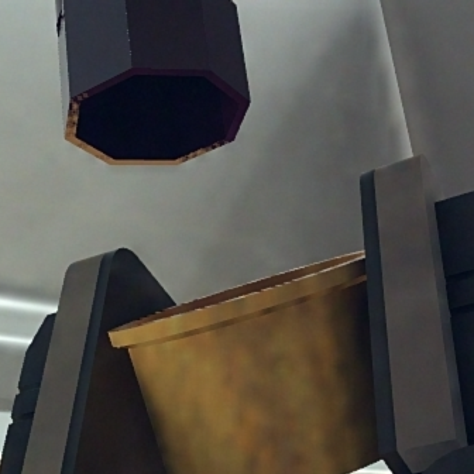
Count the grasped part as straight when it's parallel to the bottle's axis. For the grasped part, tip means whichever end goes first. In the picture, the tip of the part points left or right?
left
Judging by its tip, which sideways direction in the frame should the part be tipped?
Right
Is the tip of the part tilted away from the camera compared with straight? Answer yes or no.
no
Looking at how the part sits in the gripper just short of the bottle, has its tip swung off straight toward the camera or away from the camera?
Its tip has swung 23° toward the camera.
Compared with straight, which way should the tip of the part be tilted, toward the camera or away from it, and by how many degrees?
Away from the camera, 23°
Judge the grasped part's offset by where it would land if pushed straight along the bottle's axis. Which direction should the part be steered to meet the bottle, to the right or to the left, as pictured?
It should be steered to the left.
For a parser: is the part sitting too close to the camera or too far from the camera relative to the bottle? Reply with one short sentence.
It is too close to the camera.
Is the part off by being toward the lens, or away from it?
Toward the lens, 14 mm.
